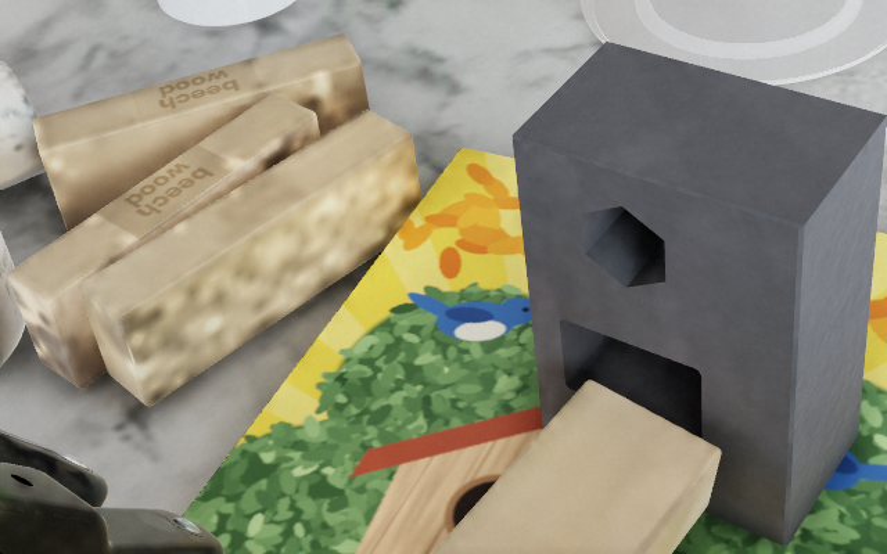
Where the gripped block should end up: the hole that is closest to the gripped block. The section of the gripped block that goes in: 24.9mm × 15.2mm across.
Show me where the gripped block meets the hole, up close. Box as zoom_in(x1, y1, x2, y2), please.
zoom_in(440, 204, 790, 554)
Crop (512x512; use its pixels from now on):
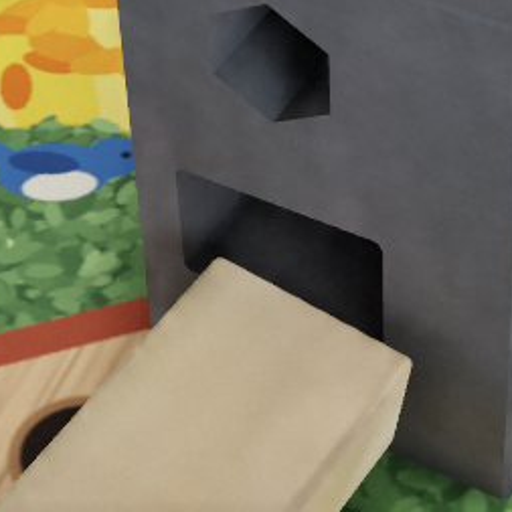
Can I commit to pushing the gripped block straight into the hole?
Not yet. Twist the gripped block 9° counterclockwise, as seen from its tail end. Shift the gripped block 8 mm left and 4 mm closer to the camera. Then push it straight in.
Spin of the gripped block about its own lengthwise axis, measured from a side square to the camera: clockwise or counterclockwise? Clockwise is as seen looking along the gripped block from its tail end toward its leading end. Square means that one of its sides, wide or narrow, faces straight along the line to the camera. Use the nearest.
Counterclockwise
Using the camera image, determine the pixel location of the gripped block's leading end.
[306, 346]
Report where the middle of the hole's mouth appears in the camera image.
[278, 256]
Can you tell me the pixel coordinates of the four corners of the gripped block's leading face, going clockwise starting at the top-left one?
[218, 251], [416, 357], [394, 440], [205, 336]
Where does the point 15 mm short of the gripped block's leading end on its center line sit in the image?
[236, 435]
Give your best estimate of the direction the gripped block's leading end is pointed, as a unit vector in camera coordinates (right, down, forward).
[0.58, -0.57, 0.58]
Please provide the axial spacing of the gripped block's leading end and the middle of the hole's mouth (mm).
4
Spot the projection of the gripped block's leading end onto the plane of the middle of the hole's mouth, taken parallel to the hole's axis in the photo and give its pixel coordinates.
[325, 321]
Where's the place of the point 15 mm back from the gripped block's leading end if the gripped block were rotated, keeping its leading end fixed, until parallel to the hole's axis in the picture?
[238, 437]
